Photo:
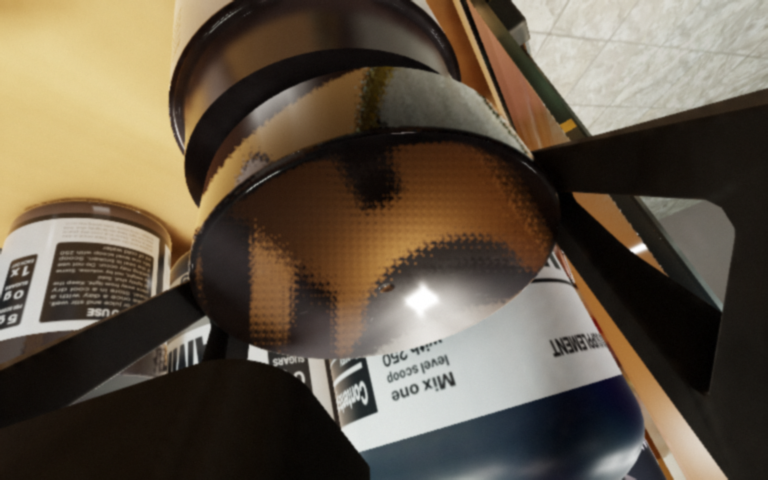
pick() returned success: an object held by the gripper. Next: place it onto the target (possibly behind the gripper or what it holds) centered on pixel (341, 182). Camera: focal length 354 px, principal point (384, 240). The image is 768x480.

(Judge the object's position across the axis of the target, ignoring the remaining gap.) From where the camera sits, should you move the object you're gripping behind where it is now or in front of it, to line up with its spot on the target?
In front

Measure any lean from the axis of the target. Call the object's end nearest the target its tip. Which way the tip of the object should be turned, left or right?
It should be turned to the left.

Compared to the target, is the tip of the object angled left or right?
Right.

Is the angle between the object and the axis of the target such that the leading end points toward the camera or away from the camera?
Away

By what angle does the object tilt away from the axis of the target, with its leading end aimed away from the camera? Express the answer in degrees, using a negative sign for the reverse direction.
+10

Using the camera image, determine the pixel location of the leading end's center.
(371, 220)

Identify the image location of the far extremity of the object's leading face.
(388, 295)

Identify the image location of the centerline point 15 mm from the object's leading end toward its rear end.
(380, 258)

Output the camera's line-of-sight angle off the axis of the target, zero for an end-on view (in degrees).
51°

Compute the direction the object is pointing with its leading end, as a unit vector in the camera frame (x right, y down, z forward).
[-0.18, -0.75, 0.63]

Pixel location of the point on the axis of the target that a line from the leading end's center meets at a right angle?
(349, 213)

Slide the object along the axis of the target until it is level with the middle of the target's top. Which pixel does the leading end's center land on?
(363, 190)

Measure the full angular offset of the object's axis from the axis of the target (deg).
11°
